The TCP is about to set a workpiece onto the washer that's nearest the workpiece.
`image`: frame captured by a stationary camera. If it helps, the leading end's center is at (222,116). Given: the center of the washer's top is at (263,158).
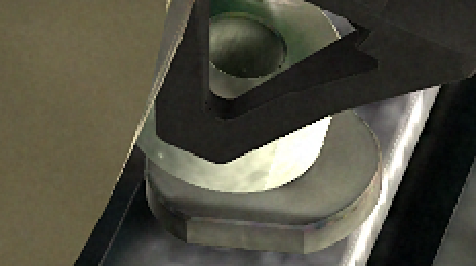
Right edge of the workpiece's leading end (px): (324,126)
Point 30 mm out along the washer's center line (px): (257,35)
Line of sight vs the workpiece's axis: 44°
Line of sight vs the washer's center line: 51°
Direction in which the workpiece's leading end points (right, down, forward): [-0.19, 0.67, 0.71]
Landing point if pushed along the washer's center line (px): (224,150)
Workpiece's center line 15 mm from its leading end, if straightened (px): (219,55)
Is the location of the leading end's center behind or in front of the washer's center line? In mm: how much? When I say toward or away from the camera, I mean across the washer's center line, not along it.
3.0 mm behind
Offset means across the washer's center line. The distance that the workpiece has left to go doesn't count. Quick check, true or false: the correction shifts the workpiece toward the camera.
True
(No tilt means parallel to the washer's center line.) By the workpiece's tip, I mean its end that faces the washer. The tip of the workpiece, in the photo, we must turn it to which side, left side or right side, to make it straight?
right
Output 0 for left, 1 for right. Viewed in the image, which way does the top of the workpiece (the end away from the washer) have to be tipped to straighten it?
0
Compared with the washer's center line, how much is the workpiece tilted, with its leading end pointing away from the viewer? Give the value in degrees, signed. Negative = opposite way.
10
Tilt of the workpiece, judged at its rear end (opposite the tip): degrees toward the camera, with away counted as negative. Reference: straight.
10°
